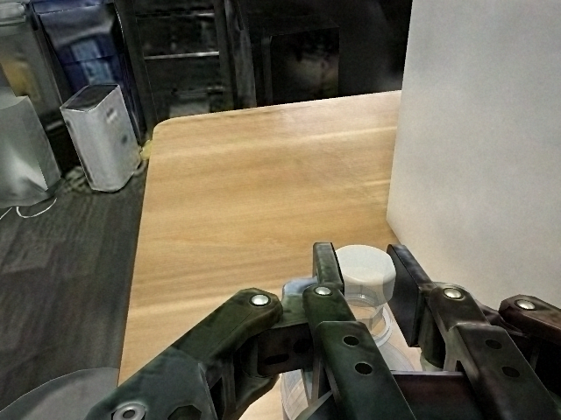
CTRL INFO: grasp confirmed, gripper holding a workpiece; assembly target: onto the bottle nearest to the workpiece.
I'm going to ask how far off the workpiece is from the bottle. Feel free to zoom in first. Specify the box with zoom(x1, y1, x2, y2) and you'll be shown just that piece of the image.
zoom(290, 230, 400, 340)
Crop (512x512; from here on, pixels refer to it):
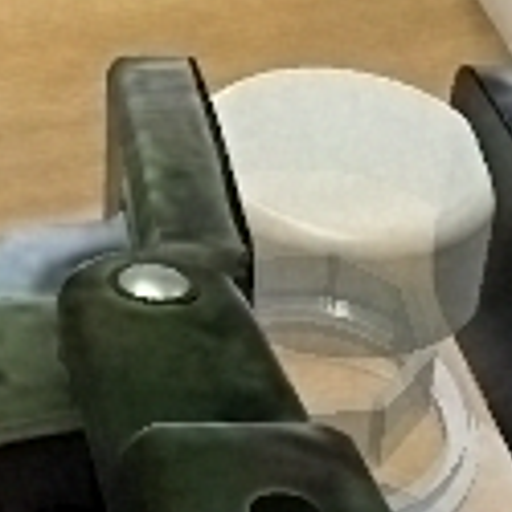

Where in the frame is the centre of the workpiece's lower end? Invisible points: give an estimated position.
(326,257)

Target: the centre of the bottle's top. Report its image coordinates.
(315,324)

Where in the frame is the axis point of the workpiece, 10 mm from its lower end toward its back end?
(340,157)

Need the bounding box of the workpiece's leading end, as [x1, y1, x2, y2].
[172, 168, 484, 359]

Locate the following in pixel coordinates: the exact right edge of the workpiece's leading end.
(484,280)

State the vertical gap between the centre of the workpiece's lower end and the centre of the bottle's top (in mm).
8.0 mm

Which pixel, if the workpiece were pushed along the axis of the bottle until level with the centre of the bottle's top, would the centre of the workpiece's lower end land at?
(320,323)

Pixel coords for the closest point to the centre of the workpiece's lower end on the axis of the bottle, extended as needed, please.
(320,258)

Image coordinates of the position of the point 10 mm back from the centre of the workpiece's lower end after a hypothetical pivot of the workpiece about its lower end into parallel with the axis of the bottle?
(334,169)

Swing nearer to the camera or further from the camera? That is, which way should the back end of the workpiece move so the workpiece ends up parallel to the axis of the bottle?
Nearer

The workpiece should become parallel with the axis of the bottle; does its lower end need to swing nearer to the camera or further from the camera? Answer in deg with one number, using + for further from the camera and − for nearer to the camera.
9

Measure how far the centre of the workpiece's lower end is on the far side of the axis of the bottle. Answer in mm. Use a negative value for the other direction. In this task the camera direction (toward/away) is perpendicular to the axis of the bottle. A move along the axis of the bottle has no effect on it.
0.3

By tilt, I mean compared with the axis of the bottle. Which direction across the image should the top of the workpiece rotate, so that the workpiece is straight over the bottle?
Left

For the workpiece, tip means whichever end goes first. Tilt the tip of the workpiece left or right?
Right
